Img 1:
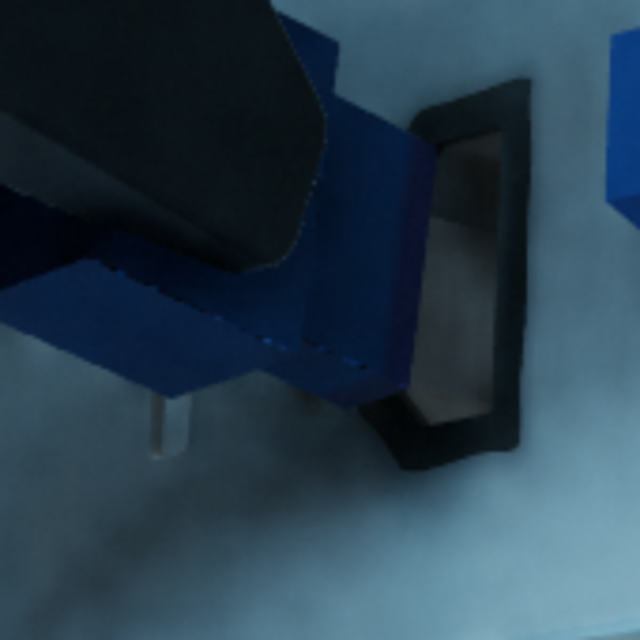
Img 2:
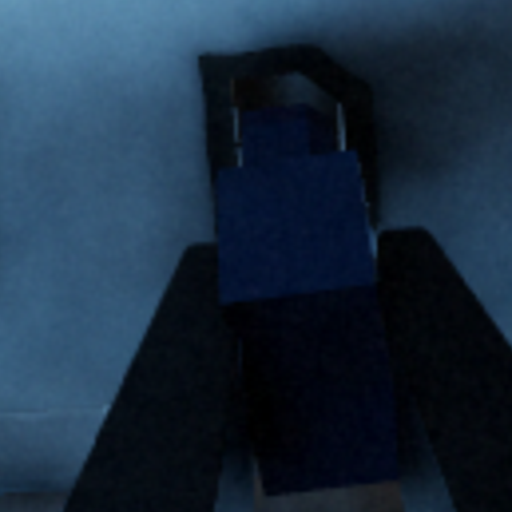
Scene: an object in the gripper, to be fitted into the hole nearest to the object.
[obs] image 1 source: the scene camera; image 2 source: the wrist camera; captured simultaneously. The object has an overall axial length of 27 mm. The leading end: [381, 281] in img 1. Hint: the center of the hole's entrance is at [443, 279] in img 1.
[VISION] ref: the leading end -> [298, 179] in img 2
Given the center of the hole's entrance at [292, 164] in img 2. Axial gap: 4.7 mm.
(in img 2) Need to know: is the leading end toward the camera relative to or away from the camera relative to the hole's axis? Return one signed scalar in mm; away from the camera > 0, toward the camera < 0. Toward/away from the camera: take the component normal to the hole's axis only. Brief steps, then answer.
Img 2: leading end at [298, 179], hole at [292, 164]
Img 1: leading end at [381, 281], hole at [443, 279]
Let g be the gap along the axis, d the offset away from img 2's camera, and s the offset to the right in img 2
s ≈ 0.4 mm
In img 2 it looks 1.4 mm out along the axis: 0.47 g + 0.88 d = 1.4
In img 1 it looks 3.7 mm out along the axis: 0.77 g + 0.21 d + 0.6 s = 3.7
Solving: g = 4.8 mm, d = -0.9 mm
Final answer: -0.9
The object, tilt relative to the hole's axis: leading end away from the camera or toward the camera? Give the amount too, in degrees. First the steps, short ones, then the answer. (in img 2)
If it were straight, the object would be seen about 29° from end-on
It's seen about 38° from end-on
Its tail end leans 38 - 29 = 9° away from the camera, so its leading end points toward the camera
Final answer: 9 deg toward
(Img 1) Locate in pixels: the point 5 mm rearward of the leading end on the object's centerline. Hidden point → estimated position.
[322, 252]
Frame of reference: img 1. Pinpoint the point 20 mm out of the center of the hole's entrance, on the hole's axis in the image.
[194, 215]
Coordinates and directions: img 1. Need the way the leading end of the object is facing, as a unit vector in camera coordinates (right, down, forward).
[0.69, 0.38, 0.61]
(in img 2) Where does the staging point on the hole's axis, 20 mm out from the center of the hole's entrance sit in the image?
[303, 279]
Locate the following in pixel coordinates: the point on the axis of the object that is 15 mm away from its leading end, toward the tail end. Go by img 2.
[308, 292]
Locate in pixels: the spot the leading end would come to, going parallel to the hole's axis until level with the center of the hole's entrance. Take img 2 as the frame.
[295, 154]
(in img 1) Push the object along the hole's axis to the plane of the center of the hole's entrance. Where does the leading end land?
[438, 295]
